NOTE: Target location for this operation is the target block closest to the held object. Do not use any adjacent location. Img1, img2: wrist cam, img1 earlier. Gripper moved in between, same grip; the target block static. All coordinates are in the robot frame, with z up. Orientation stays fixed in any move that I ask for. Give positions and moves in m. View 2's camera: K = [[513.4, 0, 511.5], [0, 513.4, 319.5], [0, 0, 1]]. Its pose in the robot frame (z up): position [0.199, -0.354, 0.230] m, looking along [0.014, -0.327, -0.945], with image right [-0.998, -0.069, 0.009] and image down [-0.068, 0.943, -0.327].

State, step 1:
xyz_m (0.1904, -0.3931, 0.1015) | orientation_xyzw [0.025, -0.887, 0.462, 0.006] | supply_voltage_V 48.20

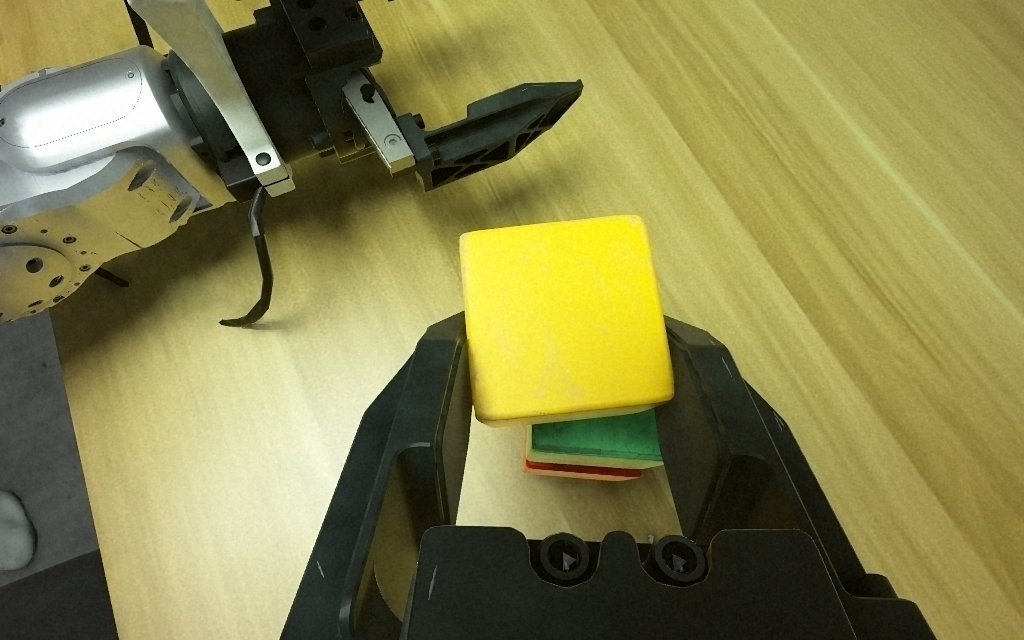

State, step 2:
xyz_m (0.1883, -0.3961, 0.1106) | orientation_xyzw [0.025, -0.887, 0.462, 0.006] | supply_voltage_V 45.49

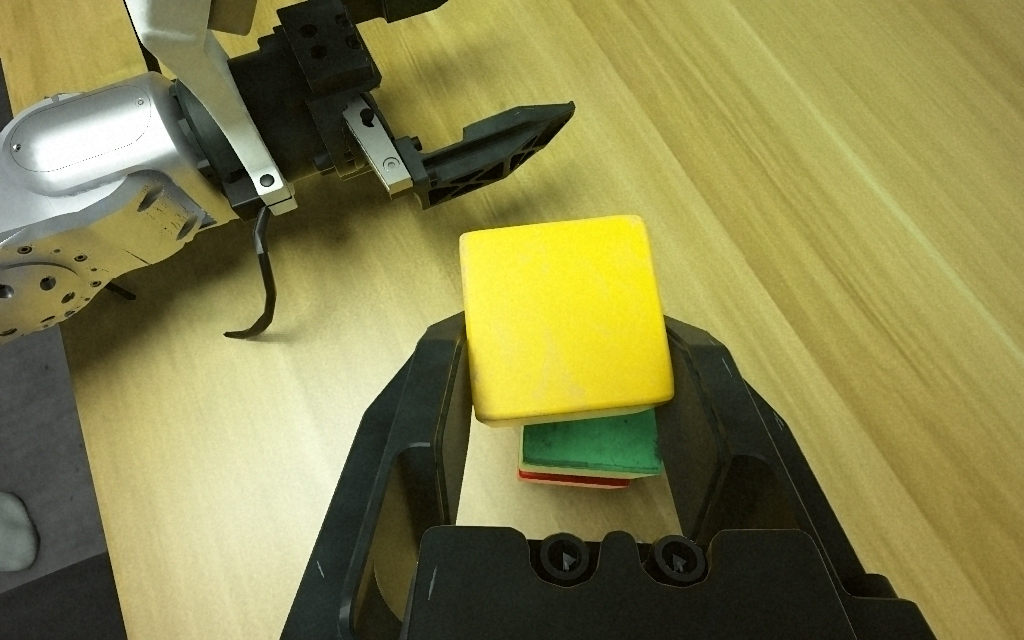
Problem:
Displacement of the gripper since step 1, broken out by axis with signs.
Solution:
(-0.0021, -0.0030, 0.0091)
